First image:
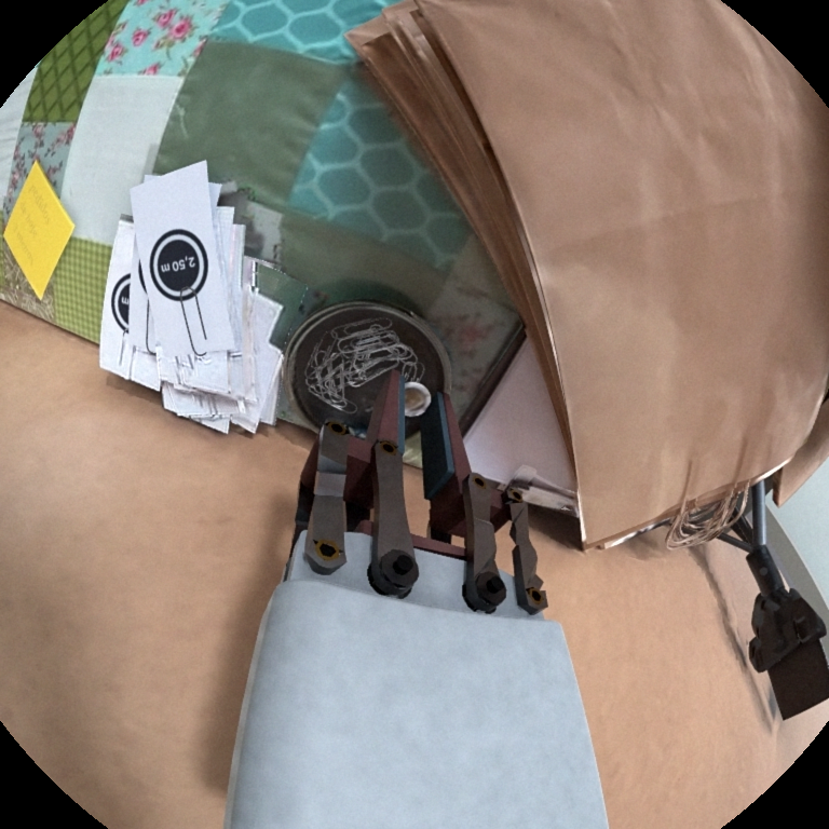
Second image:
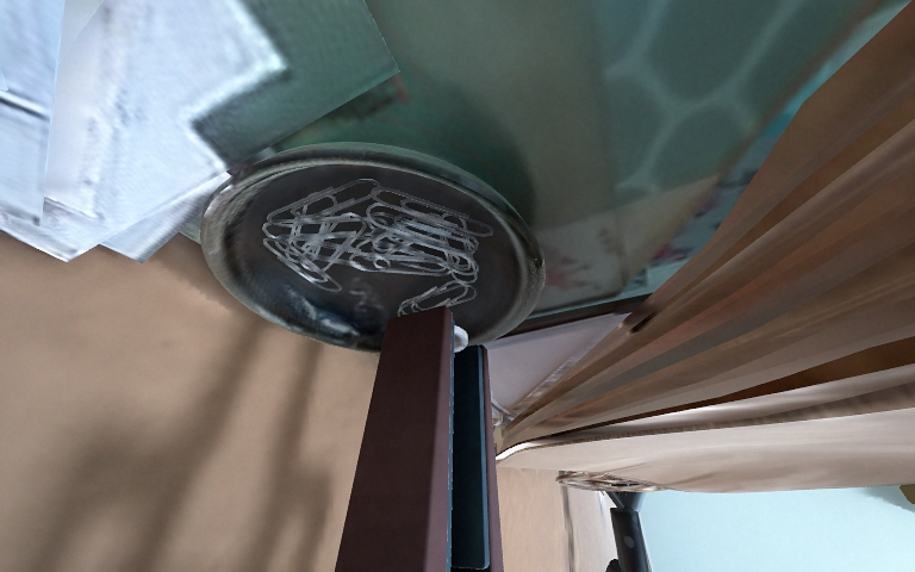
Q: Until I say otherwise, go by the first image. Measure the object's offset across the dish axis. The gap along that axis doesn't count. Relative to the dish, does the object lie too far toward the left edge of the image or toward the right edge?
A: It lies too far toward the right edge.

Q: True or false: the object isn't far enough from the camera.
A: False
